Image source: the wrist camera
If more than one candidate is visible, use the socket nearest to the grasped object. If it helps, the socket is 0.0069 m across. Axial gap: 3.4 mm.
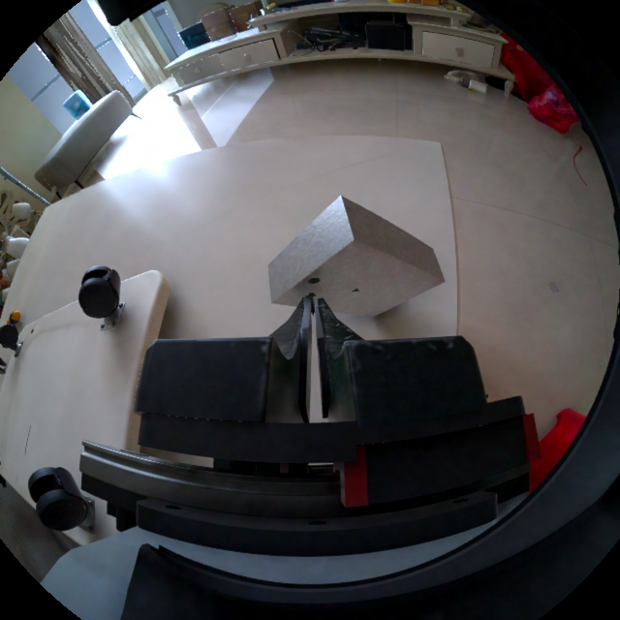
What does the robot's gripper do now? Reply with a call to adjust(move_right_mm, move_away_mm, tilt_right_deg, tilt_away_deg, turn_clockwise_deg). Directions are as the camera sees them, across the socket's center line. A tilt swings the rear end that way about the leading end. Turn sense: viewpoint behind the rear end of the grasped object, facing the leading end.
adjust(3.4, -8.0, 0, -12, 0)
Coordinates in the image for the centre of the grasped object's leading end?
[309, 293]
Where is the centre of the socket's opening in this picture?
[313, 280]
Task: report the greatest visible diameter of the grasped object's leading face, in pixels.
11 px
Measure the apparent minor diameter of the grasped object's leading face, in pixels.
2 px
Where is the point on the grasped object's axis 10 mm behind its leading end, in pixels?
[312, 311]
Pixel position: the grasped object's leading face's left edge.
[304, 294]
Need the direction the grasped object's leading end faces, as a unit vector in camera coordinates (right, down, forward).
[-0.16, -0.98, 0.14]
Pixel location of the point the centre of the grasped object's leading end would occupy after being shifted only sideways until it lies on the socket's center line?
[314, 286]
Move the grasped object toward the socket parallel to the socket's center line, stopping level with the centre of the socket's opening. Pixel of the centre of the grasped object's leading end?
[309, 288]
